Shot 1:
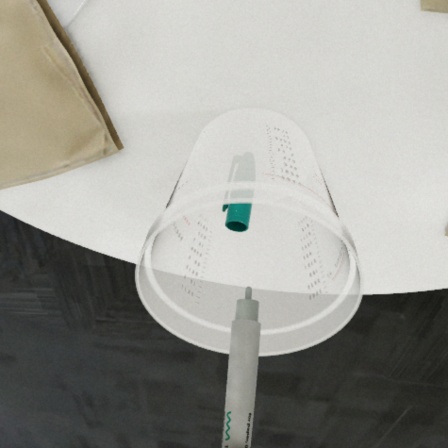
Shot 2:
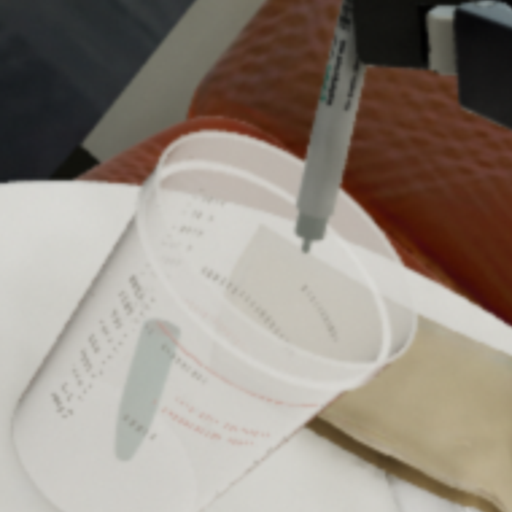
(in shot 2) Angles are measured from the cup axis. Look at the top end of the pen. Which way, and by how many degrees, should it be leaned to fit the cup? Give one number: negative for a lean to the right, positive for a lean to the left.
-25°

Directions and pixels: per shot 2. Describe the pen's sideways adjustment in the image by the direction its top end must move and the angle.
Right, 25°

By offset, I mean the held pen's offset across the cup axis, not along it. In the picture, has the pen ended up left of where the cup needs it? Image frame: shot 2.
No

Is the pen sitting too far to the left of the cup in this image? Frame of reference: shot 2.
No

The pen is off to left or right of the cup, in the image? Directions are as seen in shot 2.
Right
